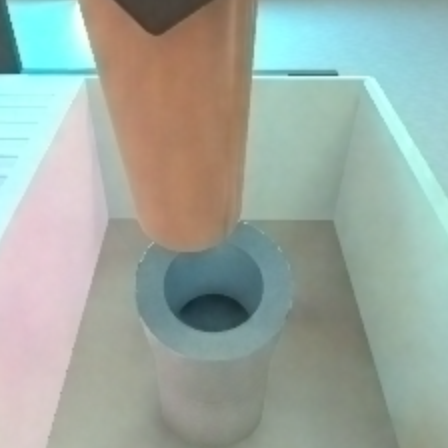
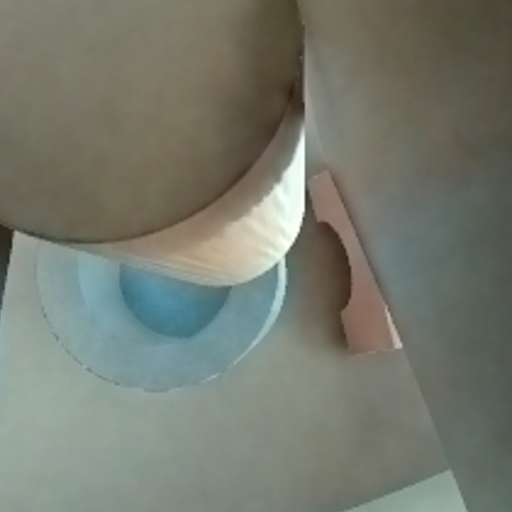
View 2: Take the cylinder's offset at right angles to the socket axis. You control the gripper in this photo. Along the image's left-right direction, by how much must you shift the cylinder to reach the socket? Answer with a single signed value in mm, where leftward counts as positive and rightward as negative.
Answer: +14.1 mm

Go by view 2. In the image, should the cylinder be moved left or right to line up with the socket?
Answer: Left

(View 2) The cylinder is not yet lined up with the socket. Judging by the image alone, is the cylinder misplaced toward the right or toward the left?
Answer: Toward the right

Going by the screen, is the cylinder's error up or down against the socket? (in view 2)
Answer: The error is up on the screen.
